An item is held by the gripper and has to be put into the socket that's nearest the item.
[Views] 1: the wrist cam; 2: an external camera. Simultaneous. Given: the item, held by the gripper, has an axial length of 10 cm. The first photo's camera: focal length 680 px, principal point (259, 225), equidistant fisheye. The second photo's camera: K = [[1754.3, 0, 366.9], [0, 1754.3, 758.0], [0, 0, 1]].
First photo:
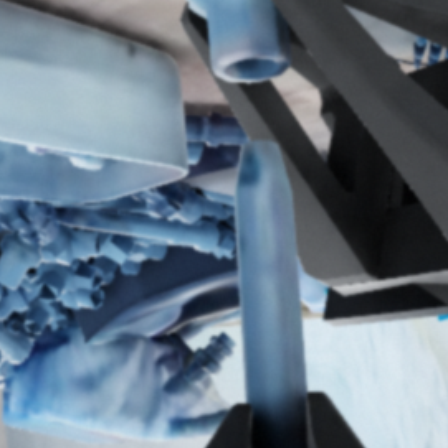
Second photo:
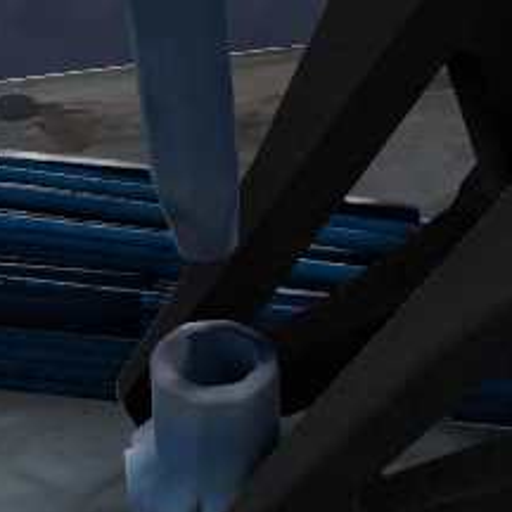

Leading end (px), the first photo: (259, 146)
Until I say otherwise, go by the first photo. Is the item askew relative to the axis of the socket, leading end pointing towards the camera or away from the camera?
Away
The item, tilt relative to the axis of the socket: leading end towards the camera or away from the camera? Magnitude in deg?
Away, 4 degrees
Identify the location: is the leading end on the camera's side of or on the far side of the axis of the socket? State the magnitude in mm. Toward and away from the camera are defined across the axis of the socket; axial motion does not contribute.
Camera's side, 0.5 mm
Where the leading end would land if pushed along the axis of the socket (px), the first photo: (251, 68)
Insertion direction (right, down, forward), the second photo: [-0.05, 0.63, 0.78]
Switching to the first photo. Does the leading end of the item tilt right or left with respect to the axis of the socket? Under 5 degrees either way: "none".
none
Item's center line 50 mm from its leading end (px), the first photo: (278, 425)
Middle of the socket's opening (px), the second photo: (214, 357)
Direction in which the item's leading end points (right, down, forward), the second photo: [0.02, 0.62, 0.78]
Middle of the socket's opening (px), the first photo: (252, 68)
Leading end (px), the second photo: (207, 243)
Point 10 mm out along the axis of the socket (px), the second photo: (212, 286)
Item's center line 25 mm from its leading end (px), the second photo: (183, 28)
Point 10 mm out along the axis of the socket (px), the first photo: (257, 118)
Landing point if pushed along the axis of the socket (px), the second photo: (210, 357)
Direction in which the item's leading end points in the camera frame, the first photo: [-0.07, -0.97, 0.21]
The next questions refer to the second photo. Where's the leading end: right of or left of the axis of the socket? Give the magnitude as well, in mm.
Left, 0.5 mm
